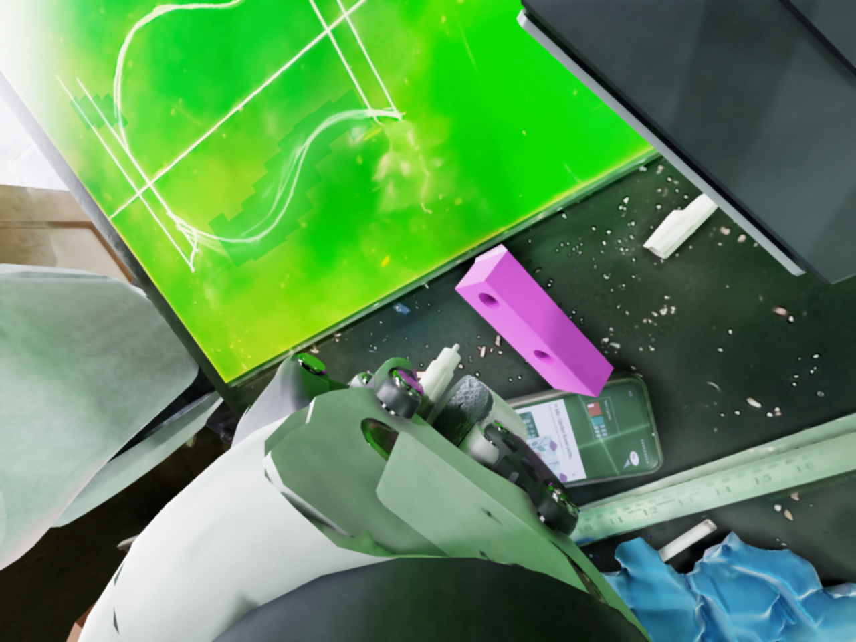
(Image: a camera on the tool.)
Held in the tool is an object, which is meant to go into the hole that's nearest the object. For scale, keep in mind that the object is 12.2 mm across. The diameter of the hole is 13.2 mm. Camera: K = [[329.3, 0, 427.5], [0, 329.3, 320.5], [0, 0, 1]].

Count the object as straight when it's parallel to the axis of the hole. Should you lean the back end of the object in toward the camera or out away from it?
away

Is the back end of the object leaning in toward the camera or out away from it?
toward

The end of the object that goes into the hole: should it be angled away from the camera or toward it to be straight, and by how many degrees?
Toward the camera, 8.4°

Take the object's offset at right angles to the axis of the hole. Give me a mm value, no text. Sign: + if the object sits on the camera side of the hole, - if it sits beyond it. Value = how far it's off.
-2

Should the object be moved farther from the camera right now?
No

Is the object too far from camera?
Yes

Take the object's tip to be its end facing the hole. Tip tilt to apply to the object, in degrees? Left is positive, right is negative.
-3.7°

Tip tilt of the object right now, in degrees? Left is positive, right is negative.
+3.7°

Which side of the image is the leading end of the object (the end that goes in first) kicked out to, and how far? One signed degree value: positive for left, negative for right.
3.7°
